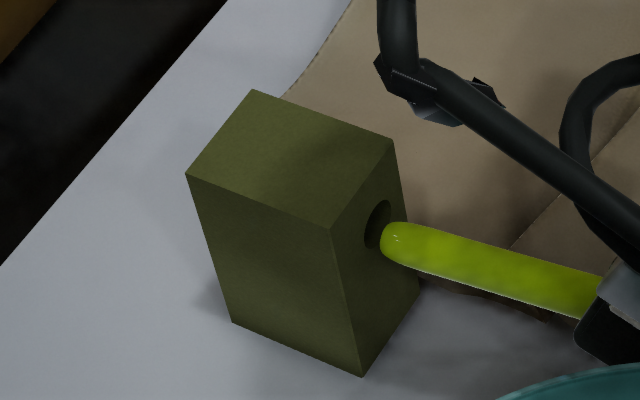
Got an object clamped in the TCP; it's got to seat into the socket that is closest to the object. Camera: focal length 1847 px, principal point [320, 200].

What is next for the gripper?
Tilt the object's tail end 5° toward the bottom of the picture, pivoting on its leading end. Move the object 2.5 mm toward the top of the picture and 4.1 mm to the near side. Then slide it straight in.
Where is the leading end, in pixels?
[385, 237]
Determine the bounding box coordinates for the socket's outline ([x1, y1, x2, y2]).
[364, 199, 391, 249]
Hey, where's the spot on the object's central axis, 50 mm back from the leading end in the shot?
[559, 288]
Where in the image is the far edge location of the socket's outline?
[387, 228]
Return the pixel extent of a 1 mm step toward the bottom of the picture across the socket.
3.8
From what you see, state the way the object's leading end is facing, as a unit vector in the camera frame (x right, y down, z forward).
[-0.88, -0.25, 0.40]
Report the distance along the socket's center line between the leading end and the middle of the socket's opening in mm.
1.6 mm
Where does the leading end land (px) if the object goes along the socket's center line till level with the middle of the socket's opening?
[380, 235]
